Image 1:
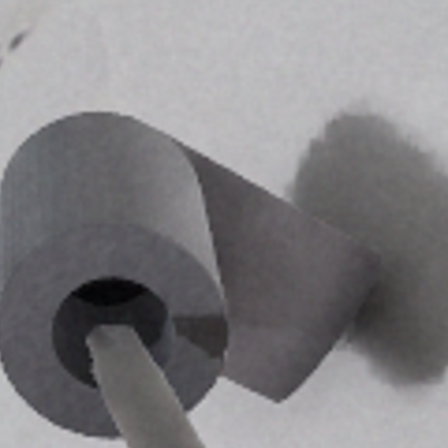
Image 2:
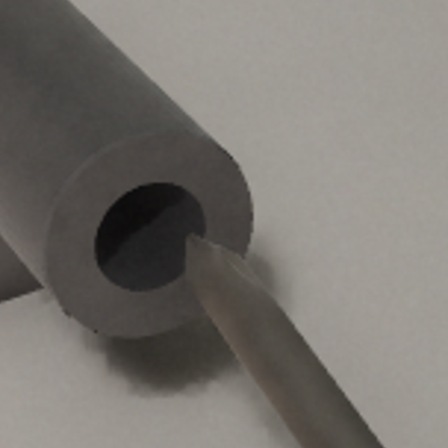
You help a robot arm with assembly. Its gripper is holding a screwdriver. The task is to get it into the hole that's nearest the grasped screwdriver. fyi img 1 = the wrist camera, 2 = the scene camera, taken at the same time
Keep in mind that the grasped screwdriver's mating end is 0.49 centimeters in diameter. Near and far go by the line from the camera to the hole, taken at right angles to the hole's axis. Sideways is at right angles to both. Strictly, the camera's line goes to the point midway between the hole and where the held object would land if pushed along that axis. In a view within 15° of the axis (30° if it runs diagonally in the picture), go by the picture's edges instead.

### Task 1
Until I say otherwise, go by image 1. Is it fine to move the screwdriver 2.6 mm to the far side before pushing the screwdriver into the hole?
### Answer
No. Tilt the screwdriver's tail end 11 degrees left and 8 degrees to the near side, pivoting on its leading end. Then make that move, and slide it straight in.
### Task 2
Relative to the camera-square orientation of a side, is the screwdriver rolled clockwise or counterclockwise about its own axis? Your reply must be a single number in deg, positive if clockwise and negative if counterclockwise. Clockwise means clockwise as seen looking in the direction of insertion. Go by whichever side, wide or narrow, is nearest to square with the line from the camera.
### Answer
+15
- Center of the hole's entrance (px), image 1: (113, 334)
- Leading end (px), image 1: (100, 327)
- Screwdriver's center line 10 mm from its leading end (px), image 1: (132, 385)
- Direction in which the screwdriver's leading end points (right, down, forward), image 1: [-0.43, -0.50, 0.75]
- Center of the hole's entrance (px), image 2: (150, 237)
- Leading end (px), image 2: (190, 236)
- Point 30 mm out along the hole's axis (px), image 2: (315, 415)
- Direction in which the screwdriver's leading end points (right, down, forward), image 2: [-0.35, -0.57, 0.74]
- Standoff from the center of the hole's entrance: 5.7 mm
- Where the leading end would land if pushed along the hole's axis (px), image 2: (161, 206)
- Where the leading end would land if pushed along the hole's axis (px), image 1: (98, 304)
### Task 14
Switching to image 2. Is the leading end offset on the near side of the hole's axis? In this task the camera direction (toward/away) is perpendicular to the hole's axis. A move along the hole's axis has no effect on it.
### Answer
Yes
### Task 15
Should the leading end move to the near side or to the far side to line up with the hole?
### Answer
Far side
